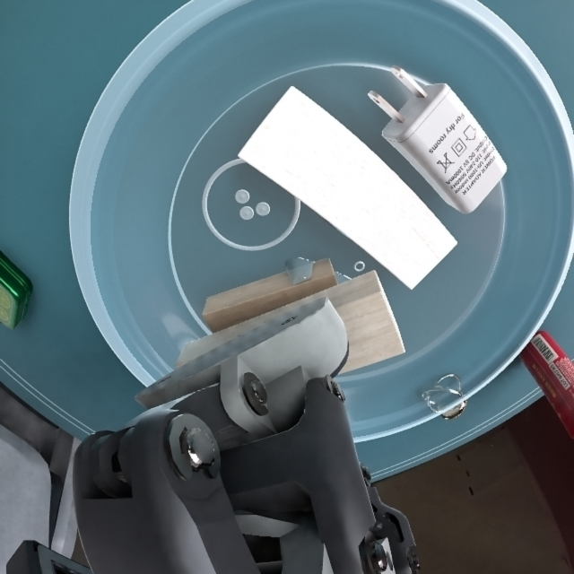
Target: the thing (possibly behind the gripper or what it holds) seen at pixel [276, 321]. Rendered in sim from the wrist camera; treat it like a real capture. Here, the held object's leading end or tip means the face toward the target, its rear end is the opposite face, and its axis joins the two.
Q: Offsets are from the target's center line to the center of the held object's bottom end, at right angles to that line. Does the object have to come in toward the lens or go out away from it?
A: in

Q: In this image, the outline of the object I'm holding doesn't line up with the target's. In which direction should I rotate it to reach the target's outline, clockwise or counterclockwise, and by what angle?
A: Clockwise, 10°.

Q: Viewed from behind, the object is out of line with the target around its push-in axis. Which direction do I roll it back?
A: Clockwise

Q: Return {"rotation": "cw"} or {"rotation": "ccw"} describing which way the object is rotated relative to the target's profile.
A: {"rotation": "ccw"}

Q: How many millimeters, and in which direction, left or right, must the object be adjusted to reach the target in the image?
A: 2.9 mm, left

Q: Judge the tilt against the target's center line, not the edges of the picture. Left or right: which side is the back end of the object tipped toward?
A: Left

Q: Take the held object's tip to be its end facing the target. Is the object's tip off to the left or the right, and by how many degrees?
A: The right, 8°
